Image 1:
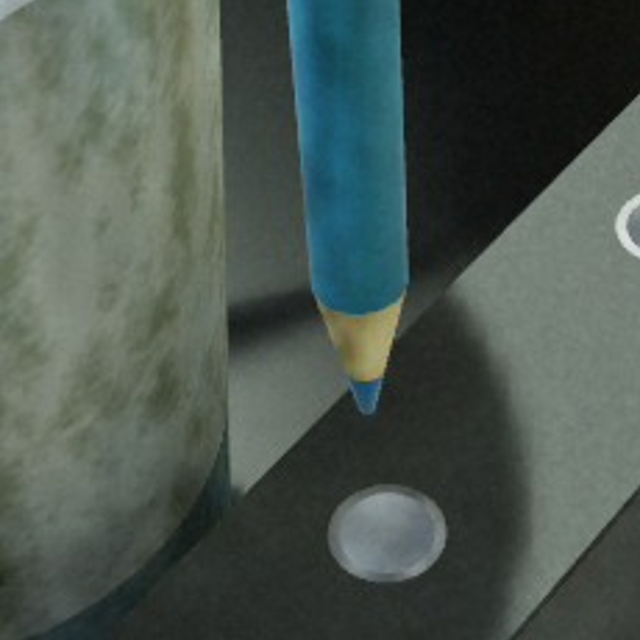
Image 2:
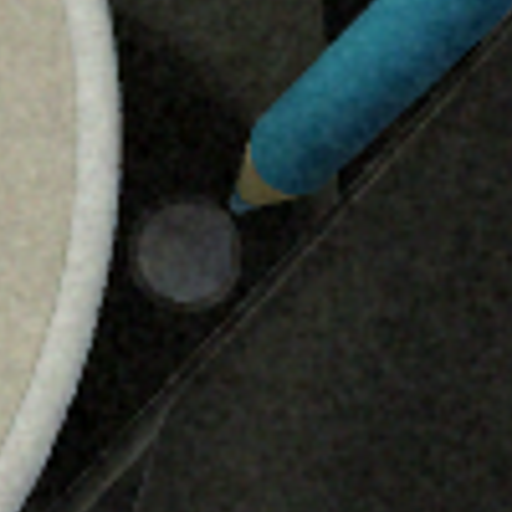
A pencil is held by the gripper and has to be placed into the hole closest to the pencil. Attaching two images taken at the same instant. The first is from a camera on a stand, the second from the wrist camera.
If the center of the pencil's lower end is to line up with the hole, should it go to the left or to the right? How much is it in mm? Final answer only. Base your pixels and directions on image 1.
0.5 mm right

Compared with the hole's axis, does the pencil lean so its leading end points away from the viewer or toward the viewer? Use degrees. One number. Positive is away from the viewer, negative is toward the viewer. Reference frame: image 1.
-2.2

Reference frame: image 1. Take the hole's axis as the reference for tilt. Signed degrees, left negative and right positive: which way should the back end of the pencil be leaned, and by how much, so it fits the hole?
-2.0°

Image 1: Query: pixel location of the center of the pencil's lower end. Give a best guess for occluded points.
(367, 410)

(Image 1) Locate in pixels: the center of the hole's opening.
(386, 532)

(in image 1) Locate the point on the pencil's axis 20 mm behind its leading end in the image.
(356, 225)

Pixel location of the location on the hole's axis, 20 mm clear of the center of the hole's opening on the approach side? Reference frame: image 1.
(370, 382)

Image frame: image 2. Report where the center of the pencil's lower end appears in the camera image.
(235, 205)

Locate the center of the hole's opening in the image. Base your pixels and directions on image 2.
(185, 252)

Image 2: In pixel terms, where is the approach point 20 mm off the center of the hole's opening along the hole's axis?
(260, 193)

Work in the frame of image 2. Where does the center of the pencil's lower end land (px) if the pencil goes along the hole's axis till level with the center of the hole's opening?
(177, 252)

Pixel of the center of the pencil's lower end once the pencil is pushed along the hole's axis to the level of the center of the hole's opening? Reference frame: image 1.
(380, 528)
